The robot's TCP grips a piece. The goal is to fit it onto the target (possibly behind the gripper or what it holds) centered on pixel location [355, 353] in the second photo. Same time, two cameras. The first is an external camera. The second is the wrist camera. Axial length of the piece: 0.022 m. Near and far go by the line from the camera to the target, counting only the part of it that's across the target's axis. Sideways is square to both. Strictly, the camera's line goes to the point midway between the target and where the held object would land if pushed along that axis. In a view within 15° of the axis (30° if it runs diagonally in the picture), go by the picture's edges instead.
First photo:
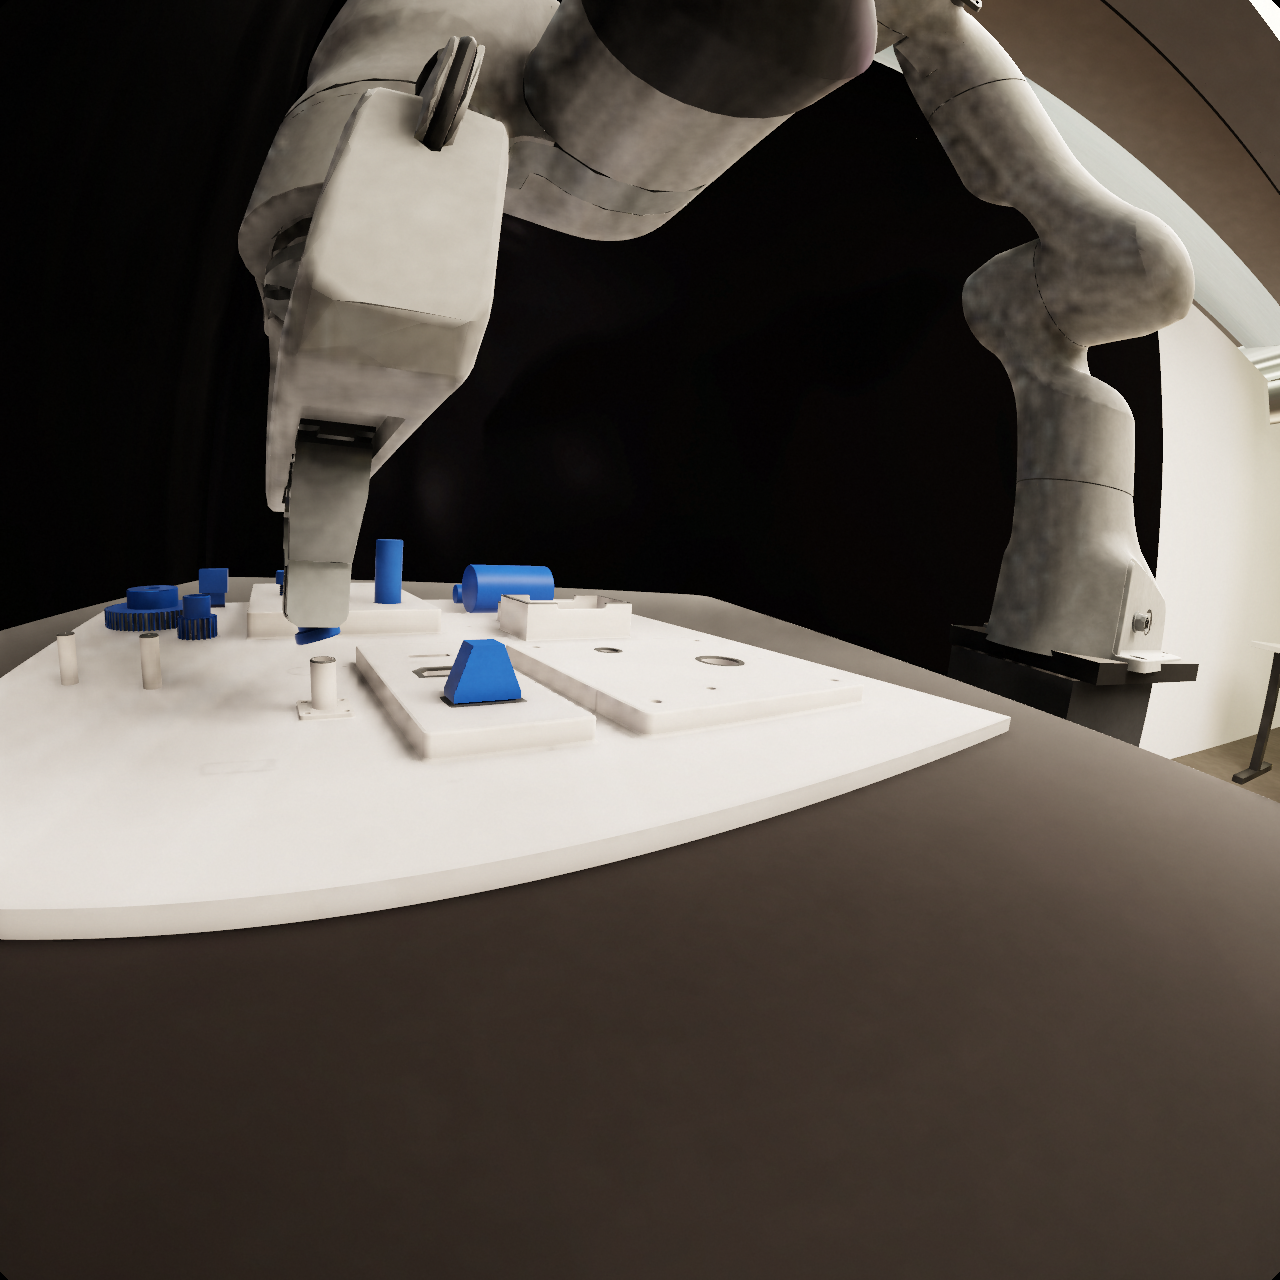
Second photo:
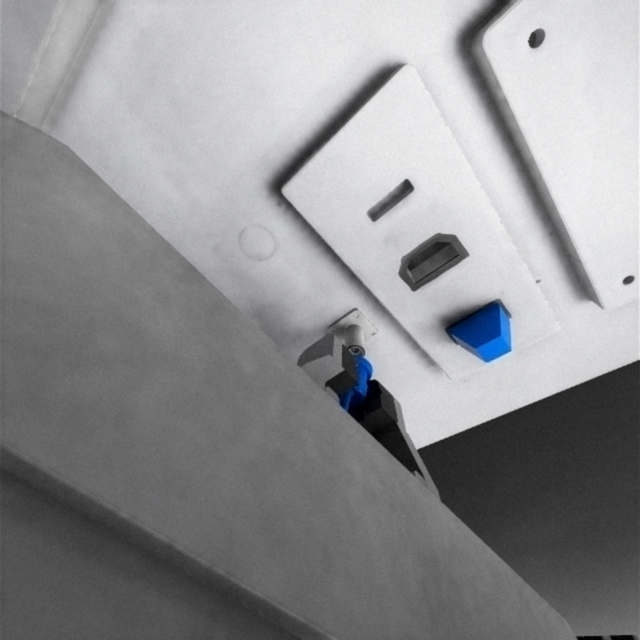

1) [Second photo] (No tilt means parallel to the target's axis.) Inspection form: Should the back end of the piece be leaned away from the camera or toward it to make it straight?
The back end should be leaned 2° toward the camera.
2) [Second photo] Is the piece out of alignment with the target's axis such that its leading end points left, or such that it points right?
Right
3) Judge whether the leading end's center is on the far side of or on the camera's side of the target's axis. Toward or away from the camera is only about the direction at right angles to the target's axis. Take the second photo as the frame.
Far side
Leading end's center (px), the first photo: (318, 639)
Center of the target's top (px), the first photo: (322, 658)
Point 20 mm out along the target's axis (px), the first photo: (322, 593)
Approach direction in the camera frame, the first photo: [-0.08, 0.98, 0.16]
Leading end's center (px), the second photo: (355, 366)
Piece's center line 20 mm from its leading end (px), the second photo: (343, 406)
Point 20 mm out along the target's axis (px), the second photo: (357, 389)
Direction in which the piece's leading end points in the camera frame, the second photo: [0.30, -0.61, 0.74]
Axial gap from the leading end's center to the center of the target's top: 6 mm
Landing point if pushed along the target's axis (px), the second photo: (354, 356)
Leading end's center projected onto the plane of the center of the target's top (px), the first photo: (319, 659)
